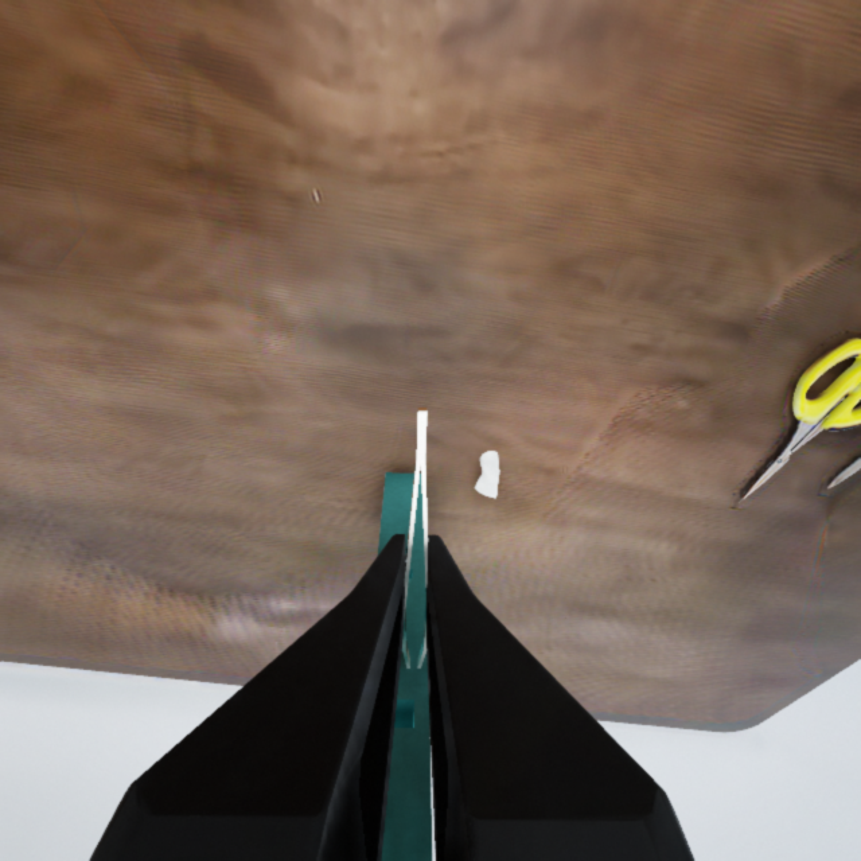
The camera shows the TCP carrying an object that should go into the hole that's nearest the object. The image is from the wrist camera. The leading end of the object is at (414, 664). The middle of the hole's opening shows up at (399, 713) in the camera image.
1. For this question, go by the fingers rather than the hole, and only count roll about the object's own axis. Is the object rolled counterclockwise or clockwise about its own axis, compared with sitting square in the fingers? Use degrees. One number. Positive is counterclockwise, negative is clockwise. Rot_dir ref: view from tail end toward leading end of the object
1.3
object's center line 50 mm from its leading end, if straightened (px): (419, 556)
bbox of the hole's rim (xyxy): [383, 699, 414, 727]
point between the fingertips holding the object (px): (416, 552)
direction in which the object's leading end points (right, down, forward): [-0.04, 0.91, 0.41]
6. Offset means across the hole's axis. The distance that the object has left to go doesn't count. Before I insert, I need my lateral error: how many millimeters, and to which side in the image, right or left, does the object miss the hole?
4.1 mm, right
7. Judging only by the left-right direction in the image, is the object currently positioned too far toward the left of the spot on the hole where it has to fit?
No
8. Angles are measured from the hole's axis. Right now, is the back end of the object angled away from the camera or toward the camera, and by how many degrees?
Away from the camera, 10.8 degrees
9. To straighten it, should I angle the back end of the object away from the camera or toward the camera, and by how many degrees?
Toward the camera, 10.8 degrees
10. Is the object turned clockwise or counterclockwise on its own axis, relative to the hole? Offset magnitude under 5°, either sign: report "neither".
neither
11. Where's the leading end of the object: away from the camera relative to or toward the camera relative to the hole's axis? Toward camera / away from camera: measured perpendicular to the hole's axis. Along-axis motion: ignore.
away
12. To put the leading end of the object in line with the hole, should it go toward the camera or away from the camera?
toward
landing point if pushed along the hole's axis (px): (411, 707)
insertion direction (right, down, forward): [-0.05, 0.82, 0.57]
